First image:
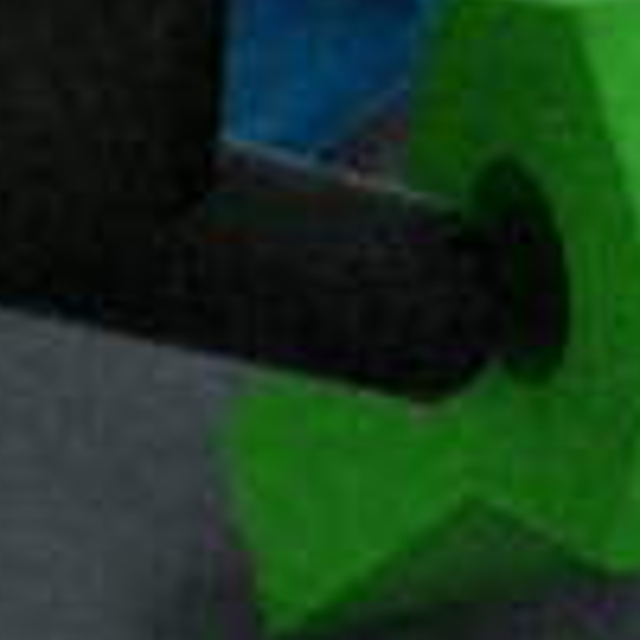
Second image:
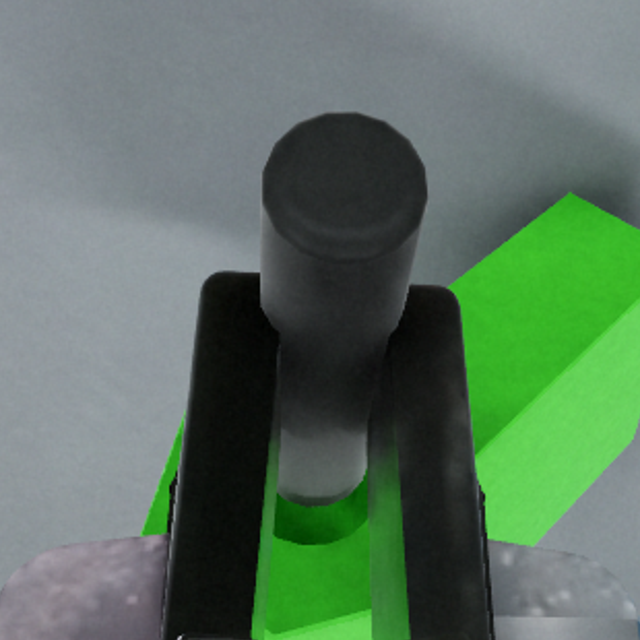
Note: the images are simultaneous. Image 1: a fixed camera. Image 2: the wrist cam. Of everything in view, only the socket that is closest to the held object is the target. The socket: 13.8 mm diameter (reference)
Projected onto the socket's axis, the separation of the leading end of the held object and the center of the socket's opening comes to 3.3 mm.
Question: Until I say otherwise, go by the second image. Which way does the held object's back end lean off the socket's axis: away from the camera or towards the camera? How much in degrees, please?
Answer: towards, 25 degrees
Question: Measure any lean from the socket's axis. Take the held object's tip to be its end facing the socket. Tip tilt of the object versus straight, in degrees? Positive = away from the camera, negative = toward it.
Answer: +25°
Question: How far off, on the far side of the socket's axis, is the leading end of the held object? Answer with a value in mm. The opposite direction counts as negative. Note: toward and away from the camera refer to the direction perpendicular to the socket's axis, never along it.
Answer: 2.2
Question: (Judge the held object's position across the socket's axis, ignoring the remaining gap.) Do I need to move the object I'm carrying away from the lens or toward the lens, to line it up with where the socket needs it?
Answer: I need to move it toward the lens.
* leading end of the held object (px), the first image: (462, 311)
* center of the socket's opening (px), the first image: (516, 271)
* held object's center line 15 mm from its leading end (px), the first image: (253, 257)
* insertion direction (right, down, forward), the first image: [0.90, -0.21, 0.40]
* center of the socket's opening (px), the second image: (310, 494)
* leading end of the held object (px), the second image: (313, 458)
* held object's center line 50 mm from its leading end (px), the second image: (334, 277)
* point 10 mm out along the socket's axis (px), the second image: (315, 432)
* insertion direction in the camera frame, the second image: [-0.11, 0.76, 0.65]
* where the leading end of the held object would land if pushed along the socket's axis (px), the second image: (311, 478)
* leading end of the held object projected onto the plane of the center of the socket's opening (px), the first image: (511, 302)
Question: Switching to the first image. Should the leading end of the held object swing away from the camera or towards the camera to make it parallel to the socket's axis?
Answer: towards
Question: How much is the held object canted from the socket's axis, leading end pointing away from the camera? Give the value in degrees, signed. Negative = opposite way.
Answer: 15
